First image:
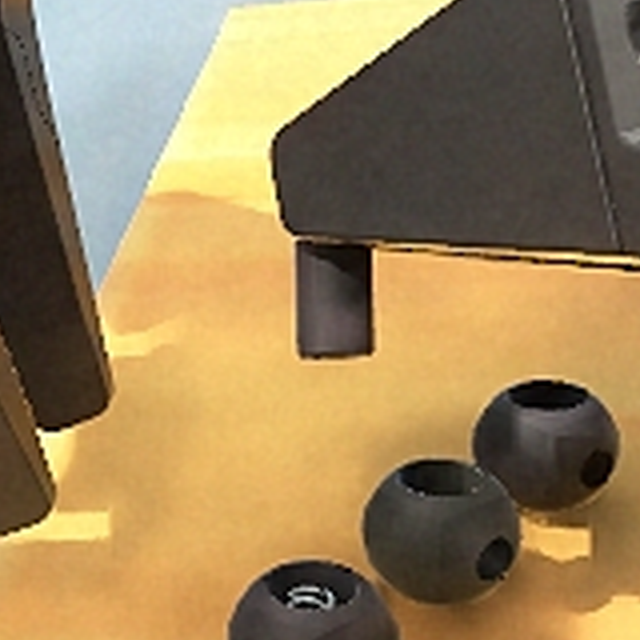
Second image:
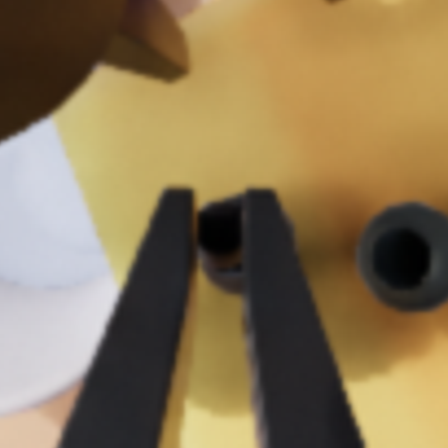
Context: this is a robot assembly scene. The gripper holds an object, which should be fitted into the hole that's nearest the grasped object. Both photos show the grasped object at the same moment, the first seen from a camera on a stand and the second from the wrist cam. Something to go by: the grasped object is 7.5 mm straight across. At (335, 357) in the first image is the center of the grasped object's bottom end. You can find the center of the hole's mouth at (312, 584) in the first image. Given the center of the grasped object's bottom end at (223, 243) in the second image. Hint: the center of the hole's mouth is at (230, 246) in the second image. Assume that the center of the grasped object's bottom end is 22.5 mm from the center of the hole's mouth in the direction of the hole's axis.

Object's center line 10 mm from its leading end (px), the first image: (332, 261)
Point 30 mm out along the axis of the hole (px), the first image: (306, 317)
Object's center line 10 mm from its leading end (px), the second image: (221, 230)
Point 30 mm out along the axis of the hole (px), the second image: (146, 252)
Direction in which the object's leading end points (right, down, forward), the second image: [0.02, 0.36, 0.93]
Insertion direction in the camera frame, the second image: [0.40, 0.15, 0.91]
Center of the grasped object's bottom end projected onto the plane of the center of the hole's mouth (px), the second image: (277, 239)
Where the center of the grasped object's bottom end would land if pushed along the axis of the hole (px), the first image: (338, 546)
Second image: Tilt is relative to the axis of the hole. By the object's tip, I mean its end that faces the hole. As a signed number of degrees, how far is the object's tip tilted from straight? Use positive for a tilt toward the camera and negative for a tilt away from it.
-23°
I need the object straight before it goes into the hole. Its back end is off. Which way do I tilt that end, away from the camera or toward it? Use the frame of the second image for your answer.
Away from the camera.
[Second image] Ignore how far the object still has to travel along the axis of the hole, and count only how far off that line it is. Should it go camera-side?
No.
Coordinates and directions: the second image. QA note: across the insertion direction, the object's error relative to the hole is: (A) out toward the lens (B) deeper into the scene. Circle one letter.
A
